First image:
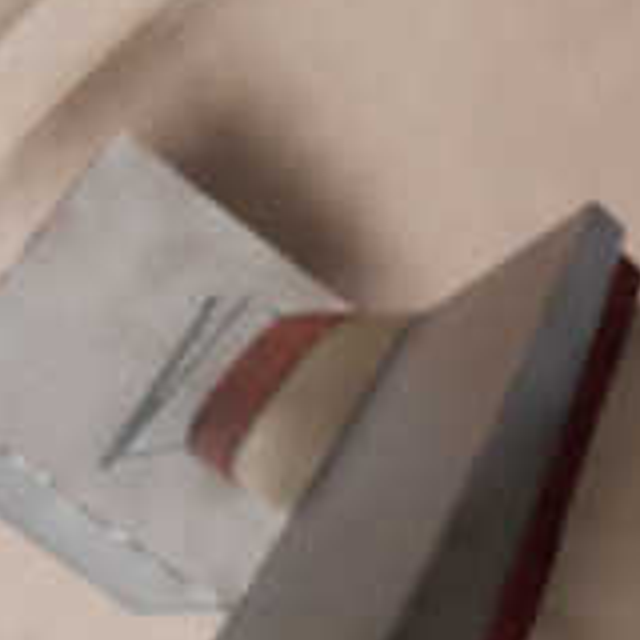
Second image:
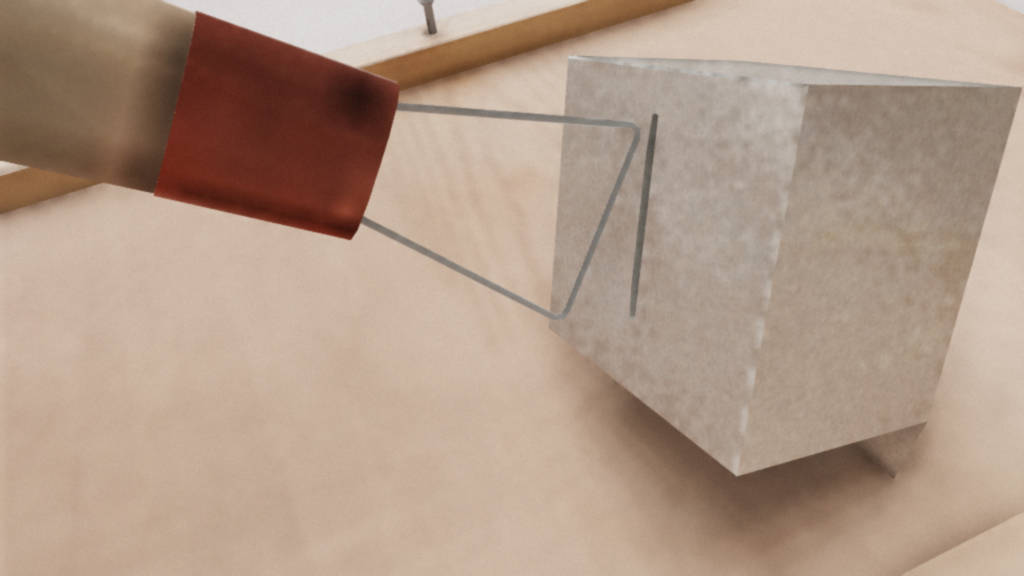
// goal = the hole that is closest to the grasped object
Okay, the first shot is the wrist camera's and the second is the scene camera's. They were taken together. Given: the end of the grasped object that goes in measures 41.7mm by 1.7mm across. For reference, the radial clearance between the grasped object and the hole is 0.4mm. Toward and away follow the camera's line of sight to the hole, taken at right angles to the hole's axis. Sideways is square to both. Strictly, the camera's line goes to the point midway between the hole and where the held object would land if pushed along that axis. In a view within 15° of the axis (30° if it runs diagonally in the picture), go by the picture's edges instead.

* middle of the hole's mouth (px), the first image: [162, 380]
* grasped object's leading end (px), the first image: [185, 371]
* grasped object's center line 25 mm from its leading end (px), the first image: [213, 379]
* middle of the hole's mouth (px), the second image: [642, 221]
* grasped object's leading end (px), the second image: [603, 228]
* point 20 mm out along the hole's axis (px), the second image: [554, 228]
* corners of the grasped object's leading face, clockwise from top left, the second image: [642, 129], [645, 131], [567, 320], [565, 318]
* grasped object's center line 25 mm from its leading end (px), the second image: [495, 196]
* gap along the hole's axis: 8.1 mm
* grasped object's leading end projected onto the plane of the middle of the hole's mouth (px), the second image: [637, 225]
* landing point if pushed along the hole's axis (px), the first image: [170, 379]
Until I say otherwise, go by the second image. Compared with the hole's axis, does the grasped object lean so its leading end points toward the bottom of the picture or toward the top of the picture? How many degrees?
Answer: 17 deg down
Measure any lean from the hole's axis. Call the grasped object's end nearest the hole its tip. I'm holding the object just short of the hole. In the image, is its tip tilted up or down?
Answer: Down
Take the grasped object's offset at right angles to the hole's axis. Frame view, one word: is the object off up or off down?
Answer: down
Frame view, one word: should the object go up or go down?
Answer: up
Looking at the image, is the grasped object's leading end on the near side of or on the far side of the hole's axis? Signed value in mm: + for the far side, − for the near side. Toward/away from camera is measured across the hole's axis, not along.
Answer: 1.6
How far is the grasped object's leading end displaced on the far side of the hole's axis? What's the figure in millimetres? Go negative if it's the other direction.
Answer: 1.6
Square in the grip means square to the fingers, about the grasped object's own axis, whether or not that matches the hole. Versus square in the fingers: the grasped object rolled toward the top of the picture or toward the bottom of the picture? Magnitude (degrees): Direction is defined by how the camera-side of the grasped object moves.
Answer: 1 deg down
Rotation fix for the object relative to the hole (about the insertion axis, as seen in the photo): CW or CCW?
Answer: CCW
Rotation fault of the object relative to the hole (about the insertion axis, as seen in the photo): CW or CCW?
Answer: CW
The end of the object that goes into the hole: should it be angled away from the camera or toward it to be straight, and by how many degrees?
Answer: Toward the camera, 6°
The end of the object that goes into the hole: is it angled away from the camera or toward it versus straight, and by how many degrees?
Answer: Away from the camera, 6°
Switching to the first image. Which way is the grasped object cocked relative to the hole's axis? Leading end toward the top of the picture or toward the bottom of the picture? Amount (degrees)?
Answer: 8 deg up
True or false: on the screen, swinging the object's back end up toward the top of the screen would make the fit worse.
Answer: False
